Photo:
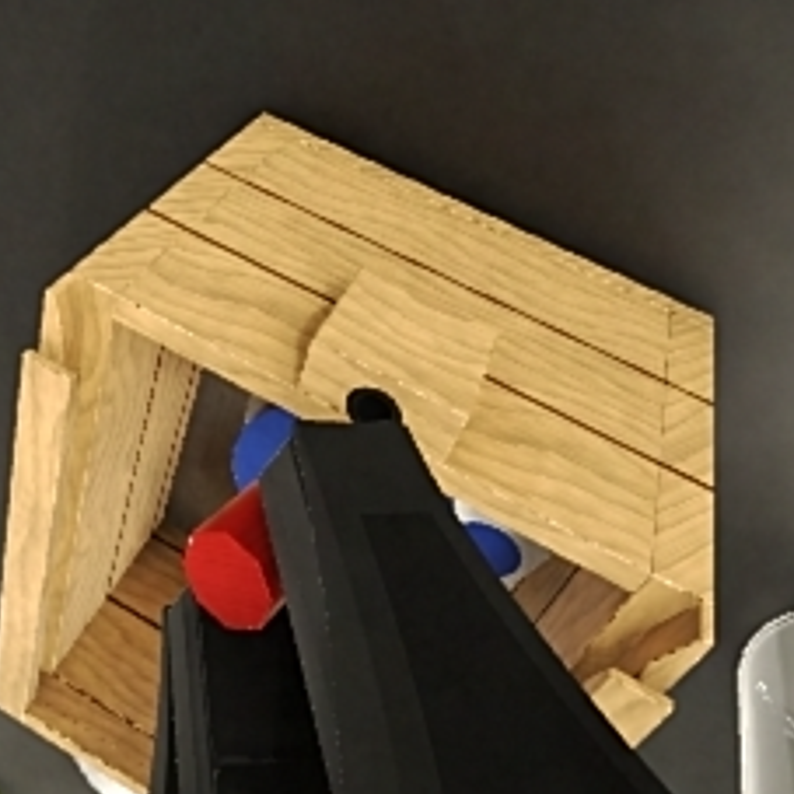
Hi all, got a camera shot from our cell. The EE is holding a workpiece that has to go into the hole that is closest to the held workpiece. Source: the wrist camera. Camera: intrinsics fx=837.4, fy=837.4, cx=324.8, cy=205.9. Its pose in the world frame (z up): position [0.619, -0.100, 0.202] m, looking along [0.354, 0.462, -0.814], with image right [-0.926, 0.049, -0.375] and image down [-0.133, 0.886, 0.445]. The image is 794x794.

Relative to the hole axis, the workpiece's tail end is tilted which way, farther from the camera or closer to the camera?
closer
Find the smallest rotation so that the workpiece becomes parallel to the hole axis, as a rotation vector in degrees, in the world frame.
[-12, -10, 0]
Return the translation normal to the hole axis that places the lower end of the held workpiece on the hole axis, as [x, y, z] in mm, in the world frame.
[3.3, -1.2, 0.0]
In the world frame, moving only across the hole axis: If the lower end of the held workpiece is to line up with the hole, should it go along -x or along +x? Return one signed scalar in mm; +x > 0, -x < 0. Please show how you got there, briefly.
Move right ≈ -3.5 mm, along [-0.94, 0.35, 0.00]
Move farther from the camera ≈ 0.1 mm, along [0.35, 0.94, 0.00]
x: -3.5 × -0.94 + 0.1 × 0.35 = 3.3 mm
So: 3.3
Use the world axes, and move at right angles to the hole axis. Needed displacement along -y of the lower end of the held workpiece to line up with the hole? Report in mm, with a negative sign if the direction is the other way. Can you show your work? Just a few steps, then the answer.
Move right ≈ -3.5 mm, along [-0.94, 0.35, 0.00]
Move farther from the camera ≈ 0.1 mm, along [0.35, 0.94, 0.00]
y: -3.5 × 0.35 + 0.1 × 0.94 = -1.1 mm
So: 1.1
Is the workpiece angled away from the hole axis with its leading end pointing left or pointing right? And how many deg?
13° right
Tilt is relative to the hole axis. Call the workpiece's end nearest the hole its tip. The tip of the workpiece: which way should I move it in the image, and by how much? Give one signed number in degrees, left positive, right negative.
13°
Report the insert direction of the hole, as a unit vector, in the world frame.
[0.00, 0.00, -1.00]
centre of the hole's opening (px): (373, 411)
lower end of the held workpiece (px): (388, 427)
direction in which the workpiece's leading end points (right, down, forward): [0.53, -0.23, 0.82]
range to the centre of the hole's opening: 15.5 cm
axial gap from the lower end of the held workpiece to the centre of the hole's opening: 1.9 mm
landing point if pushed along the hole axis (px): (391, 420)
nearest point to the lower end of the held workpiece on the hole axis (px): (370, 418)
